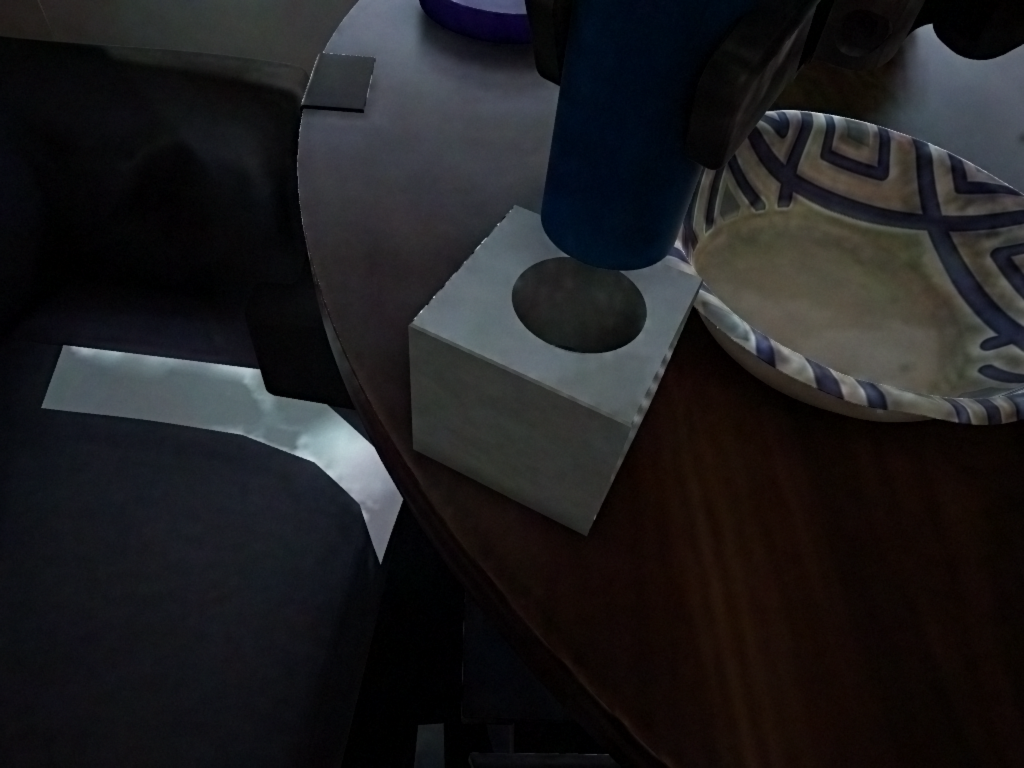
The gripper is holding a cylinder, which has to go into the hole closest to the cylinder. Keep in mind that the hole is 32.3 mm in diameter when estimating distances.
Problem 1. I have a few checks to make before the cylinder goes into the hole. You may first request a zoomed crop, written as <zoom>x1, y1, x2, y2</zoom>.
<zoom>280, 0, 760, 480</zoom>
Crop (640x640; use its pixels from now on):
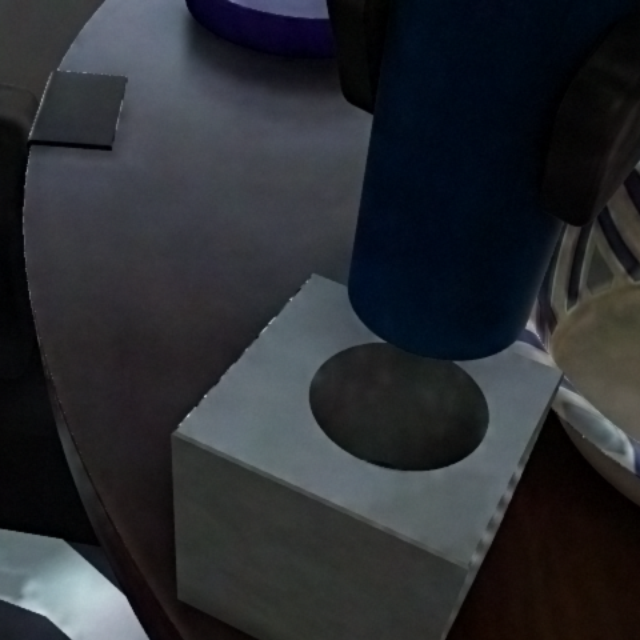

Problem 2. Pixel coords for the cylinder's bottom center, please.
[437, 301]

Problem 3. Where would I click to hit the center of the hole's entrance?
[399, 402]

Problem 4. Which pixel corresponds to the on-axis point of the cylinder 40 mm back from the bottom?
[503, 43]

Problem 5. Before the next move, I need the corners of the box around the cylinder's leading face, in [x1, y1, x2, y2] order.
[346, 246, 526, 364]

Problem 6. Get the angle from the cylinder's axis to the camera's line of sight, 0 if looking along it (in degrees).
53 deg

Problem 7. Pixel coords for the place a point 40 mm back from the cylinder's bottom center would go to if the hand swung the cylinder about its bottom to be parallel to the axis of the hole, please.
[504, 42]

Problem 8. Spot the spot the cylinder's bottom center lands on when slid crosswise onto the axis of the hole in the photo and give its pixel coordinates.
[423, 304]

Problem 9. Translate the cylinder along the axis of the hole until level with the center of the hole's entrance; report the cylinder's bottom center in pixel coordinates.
[411, 399]

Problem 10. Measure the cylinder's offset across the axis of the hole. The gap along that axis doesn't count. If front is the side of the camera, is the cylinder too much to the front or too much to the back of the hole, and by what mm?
Too much to the back, 1 mm.

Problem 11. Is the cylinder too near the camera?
No

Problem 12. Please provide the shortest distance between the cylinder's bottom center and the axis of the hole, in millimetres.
3 mm
